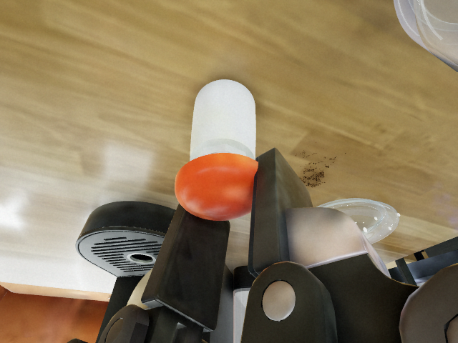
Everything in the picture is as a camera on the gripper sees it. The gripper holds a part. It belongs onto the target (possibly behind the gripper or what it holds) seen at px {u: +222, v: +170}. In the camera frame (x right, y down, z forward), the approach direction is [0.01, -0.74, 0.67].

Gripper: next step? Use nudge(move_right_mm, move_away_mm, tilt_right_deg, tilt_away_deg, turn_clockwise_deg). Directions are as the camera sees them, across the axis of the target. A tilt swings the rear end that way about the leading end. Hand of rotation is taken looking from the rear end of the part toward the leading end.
nudge(0.0, 14.6, -5, -4, 0)
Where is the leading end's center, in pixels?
[221, 182]
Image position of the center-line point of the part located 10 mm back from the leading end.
[223, 210]
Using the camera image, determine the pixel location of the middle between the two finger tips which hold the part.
[241, 193]
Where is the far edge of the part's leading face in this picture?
[220, 204]
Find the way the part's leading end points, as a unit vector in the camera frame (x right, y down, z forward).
[-0.07, -0.79, 0.61]
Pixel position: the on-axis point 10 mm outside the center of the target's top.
[221, 189]
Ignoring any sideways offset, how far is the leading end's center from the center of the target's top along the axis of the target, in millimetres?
18.3 mm
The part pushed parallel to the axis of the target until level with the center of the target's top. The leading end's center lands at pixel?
[223, 145]
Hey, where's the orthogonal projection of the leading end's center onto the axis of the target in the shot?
[220, 207]
